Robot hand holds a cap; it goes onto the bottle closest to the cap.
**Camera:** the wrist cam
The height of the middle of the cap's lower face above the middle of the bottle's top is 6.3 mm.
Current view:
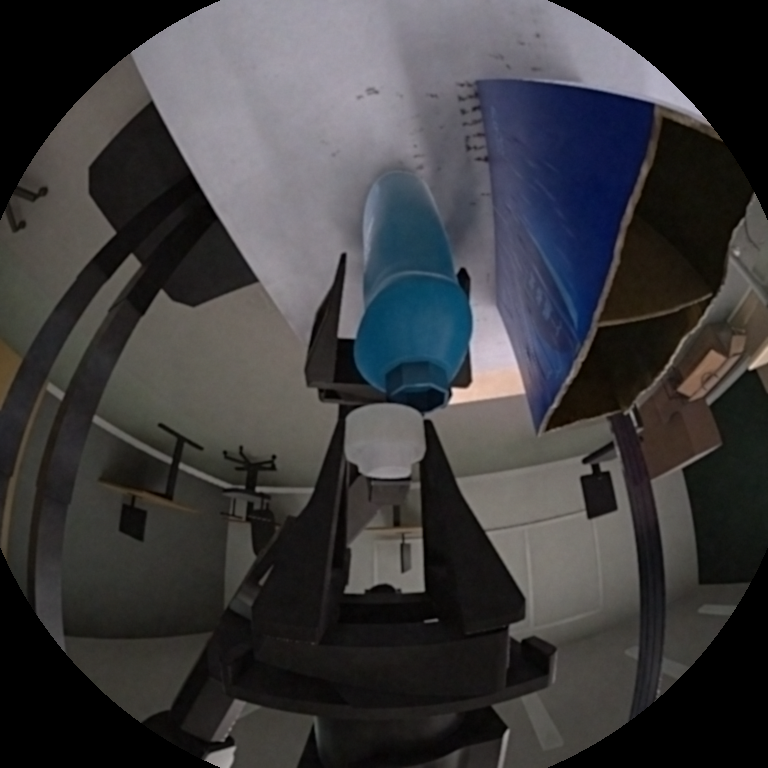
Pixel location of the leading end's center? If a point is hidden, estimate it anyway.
(384, 423)
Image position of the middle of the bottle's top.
(417, 400)
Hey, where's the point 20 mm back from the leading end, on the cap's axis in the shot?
(385, 469)
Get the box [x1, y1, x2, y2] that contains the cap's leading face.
[345, 403, 423, 438]
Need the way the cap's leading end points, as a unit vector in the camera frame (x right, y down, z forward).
[-0.01, -0.83, 0.56]
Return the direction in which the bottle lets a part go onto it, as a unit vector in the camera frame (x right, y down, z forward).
[-0.02, -0.84, 0.54]
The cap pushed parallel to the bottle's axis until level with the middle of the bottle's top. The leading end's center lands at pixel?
(384, 409)
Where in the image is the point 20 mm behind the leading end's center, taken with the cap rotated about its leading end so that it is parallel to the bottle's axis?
(385, 470)
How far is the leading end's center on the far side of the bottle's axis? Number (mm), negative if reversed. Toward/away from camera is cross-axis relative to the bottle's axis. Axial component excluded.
6.0
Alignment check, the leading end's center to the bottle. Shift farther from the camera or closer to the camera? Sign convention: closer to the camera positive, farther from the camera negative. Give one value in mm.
6.0
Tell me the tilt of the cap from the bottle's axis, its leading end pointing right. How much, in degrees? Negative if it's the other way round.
0
